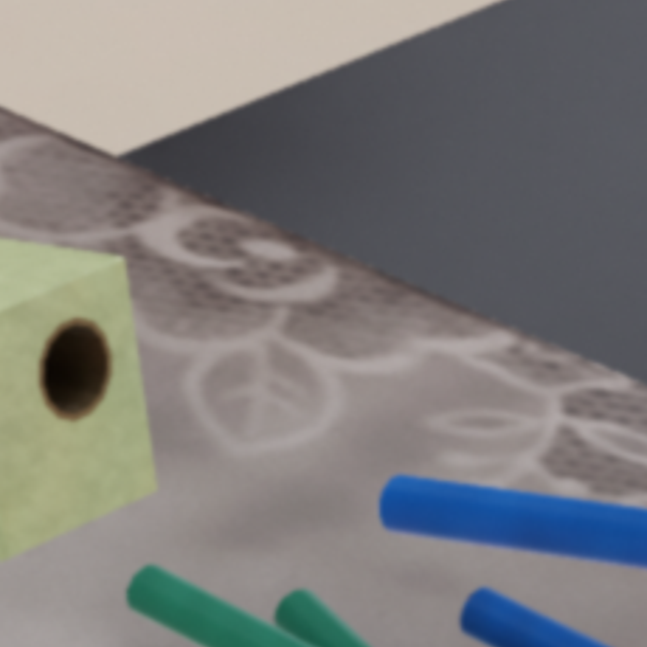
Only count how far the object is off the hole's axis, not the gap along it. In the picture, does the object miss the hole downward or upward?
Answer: It misses downward in the picture.
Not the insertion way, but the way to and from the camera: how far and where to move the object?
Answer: 7.0 mm closer to the camera
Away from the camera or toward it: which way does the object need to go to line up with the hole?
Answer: toward
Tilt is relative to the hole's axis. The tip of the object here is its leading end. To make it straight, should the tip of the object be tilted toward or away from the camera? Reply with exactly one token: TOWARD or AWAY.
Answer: AWAY
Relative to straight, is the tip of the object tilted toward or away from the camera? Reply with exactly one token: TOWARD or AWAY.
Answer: TOWARD
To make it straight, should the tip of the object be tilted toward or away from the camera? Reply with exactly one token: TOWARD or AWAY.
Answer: AWAY
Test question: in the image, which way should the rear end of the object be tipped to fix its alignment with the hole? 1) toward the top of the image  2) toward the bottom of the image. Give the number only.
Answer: 2
